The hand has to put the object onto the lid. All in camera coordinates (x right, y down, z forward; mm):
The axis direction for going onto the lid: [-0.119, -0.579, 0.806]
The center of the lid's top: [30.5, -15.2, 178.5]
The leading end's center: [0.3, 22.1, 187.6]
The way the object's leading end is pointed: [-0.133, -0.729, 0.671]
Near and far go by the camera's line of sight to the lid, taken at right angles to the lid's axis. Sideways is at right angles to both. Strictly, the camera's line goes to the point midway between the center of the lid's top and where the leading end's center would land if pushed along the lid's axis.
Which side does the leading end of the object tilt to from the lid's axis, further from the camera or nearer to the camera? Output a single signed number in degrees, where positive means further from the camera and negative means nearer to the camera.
-11
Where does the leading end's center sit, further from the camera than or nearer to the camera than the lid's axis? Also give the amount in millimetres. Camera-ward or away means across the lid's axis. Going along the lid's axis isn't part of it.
Further, 25.1 mm
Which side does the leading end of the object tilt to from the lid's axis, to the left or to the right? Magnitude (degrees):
Right, 2°
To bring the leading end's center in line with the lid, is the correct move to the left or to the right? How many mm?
Right, 40.5 mm
